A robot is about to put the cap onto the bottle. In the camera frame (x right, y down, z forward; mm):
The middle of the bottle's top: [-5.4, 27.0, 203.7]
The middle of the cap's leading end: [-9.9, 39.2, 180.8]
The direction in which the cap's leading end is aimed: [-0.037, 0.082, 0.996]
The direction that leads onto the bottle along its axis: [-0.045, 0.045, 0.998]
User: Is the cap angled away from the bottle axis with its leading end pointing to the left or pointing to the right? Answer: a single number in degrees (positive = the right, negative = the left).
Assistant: 0

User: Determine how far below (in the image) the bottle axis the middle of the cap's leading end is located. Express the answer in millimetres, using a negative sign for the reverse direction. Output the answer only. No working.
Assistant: 13.2

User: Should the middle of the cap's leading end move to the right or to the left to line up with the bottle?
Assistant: Right

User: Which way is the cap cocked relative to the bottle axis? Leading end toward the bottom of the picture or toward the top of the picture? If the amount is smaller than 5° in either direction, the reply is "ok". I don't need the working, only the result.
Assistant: ok
